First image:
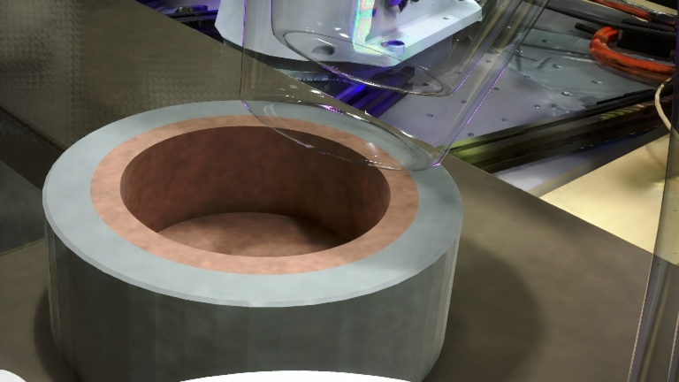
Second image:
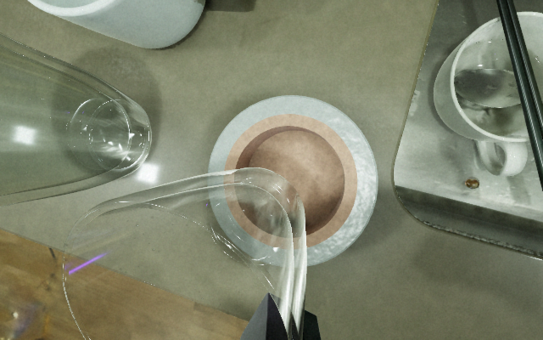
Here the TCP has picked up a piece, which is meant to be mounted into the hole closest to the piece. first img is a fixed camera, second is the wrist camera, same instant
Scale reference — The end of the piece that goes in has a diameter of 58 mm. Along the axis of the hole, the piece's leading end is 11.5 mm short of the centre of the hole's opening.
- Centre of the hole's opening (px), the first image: (256, 184)
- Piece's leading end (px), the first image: (338, 133)
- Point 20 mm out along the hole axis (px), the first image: (260, 102)
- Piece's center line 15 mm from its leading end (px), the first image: (360, 70)
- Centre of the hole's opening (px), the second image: (287, 182)
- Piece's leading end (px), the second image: (260, 210)
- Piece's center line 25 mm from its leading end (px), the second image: (239, 235)
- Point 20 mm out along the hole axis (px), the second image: (280, 185)
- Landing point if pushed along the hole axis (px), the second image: (265, 206)
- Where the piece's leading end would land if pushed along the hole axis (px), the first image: (334, 178)

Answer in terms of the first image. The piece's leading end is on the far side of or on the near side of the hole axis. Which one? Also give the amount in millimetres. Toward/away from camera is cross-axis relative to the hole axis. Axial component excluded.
5 mm to the far side

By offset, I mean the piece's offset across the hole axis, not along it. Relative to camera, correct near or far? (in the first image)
Near

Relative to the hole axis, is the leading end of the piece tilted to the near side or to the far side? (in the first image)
Near side

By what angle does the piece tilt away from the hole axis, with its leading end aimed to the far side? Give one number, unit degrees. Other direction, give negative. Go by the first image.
-11

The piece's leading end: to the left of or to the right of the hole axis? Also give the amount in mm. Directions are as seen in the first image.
17 mm right

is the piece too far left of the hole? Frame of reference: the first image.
no

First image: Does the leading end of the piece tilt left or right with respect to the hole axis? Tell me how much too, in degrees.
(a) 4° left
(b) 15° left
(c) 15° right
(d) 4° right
b
